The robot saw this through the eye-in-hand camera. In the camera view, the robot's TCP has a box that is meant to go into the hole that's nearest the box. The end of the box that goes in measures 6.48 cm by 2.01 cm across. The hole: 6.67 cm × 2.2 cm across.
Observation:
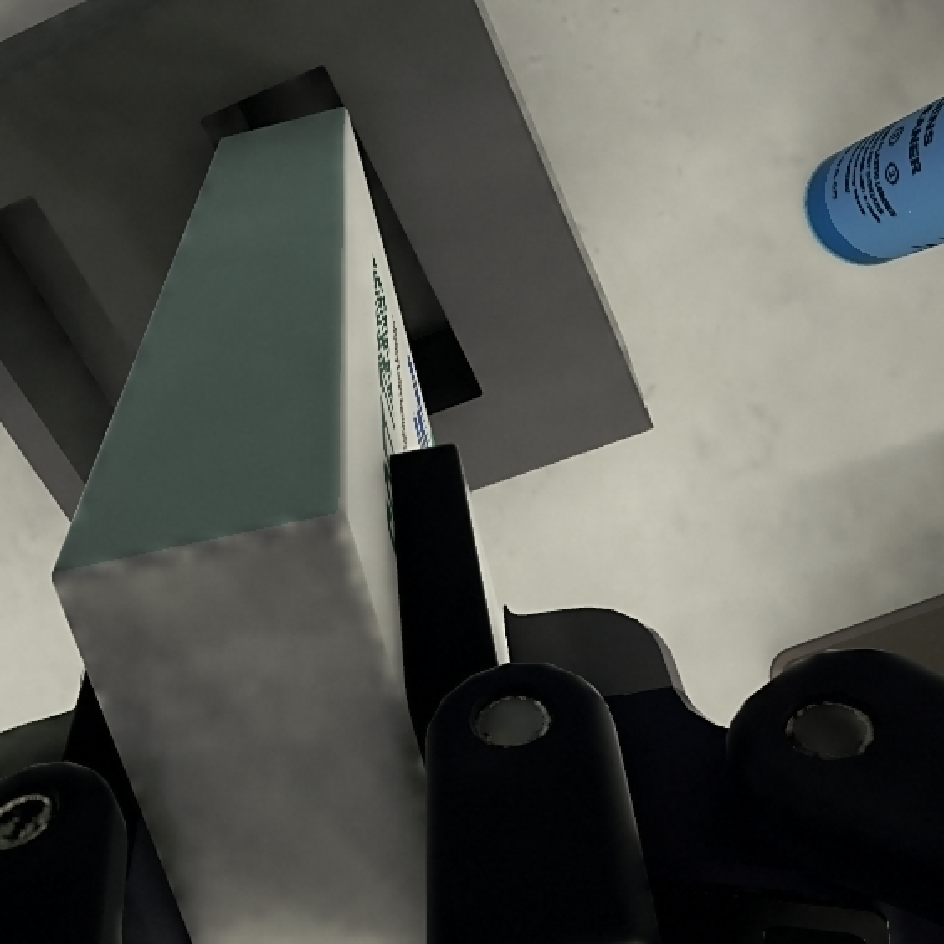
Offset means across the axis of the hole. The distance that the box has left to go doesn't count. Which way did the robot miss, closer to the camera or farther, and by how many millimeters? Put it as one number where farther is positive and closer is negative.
+2 mm
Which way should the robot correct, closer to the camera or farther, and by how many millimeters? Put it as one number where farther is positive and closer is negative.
-2 mm
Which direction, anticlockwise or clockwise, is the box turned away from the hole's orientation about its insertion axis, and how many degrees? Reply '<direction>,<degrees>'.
clockwise,10
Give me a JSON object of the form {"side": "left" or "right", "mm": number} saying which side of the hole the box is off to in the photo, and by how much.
{"side": "left", "mm": 2}
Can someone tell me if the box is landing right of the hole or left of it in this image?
It's landing left of it.
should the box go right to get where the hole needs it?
yes
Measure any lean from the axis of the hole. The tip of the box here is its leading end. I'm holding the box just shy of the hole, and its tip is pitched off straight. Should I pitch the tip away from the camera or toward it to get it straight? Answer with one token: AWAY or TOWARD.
TOWARD
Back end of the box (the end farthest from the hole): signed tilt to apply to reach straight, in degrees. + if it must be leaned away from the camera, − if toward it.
8°
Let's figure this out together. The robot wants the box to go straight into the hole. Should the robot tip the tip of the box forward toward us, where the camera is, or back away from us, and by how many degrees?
Forward toward us, 8 degrees.
